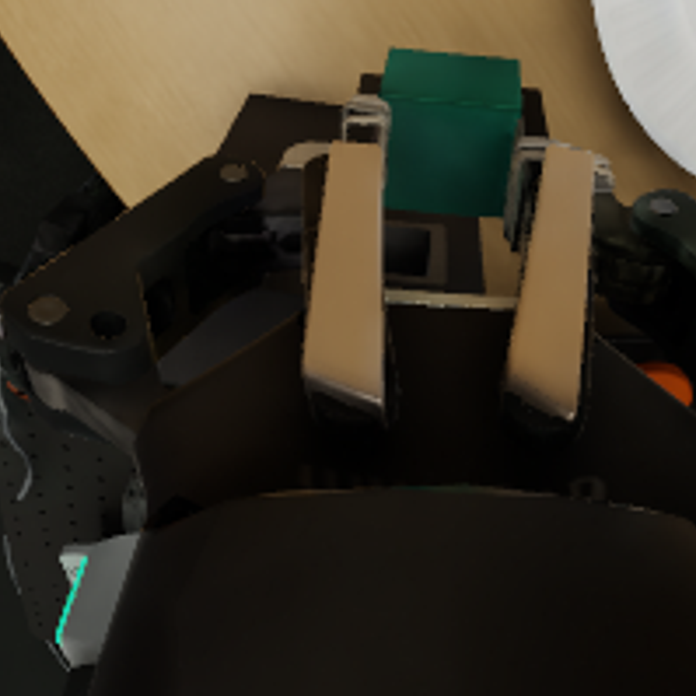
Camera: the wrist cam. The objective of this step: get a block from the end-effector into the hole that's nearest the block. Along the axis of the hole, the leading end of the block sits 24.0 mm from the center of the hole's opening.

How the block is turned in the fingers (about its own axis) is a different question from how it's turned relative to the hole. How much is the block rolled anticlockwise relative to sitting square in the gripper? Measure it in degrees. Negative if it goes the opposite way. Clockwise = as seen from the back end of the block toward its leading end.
-2.1
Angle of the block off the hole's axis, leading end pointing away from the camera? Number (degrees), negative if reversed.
9.6
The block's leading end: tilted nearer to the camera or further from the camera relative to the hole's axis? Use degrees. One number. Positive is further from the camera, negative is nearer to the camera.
9.6
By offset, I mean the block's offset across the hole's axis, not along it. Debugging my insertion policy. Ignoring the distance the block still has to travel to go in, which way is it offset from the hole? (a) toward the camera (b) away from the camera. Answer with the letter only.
a
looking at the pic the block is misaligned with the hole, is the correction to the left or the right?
to the left
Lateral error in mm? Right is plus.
17 mm
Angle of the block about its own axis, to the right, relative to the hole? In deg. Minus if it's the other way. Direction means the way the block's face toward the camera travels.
-2.3
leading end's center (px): [440, 186]
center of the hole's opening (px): [369, 246]
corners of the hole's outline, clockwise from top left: [314, 216], [431, 229], [430, 277], [301, 262]
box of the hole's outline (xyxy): [301, 216, 431, 277]
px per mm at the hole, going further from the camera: 2.1
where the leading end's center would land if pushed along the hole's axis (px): [431, 260]
